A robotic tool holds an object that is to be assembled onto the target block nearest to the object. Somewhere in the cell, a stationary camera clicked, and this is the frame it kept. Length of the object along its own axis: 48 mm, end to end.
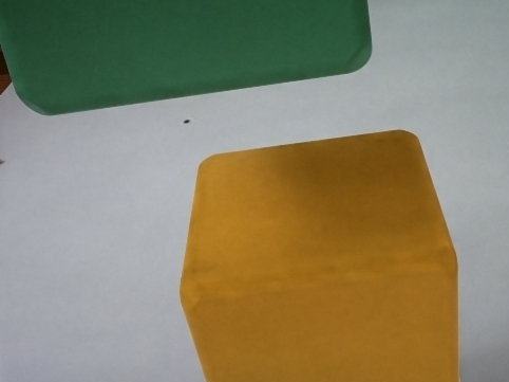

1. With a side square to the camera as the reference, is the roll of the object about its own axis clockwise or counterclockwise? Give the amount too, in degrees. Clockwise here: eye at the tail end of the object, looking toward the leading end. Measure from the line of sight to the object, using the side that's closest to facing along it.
7° clockwise
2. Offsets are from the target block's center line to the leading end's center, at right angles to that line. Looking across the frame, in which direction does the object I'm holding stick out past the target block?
To the left.
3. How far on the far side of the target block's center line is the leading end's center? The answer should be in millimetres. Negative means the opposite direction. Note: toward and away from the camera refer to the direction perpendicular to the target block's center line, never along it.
-3.5
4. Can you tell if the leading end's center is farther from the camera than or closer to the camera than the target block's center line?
closer
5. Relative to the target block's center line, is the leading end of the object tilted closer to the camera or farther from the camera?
closer
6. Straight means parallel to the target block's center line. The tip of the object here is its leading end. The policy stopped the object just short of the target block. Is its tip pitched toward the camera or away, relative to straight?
Its tip is pitched toward the camera.
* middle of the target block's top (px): [310, 197]
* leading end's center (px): [214, 64]
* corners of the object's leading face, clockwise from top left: [21, 123], [103, 58], [349, 23], [374, 73]
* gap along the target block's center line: 30.4 mm
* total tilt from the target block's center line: 12°
